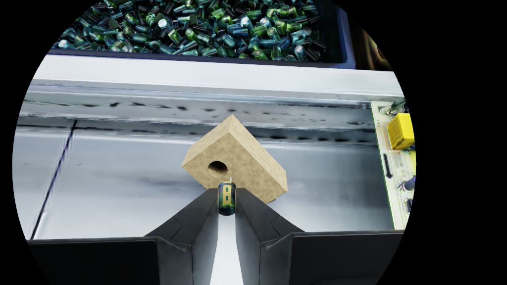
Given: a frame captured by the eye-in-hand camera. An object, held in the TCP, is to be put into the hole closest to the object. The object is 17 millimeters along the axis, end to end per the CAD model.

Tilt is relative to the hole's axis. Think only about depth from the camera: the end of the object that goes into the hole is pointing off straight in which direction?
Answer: Toward the camera
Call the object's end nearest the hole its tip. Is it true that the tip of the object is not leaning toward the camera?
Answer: No
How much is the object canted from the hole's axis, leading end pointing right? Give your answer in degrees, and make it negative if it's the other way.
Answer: -7
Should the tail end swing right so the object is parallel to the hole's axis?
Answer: no
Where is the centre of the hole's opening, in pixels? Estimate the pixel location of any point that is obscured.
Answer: (217, 169)
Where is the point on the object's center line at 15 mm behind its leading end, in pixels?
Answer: (226, 206)
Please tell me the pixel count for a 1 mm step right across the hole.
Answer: 2.0
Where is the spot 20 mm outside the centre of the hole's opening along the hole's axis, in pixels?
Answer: (211, 196)
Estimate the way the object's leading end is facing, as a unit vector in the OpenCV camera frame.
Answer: [-0.06, -0.66, 0.75]
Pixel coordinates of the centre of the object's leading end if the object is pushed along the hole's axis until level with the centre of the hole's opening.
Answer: (229, 170)
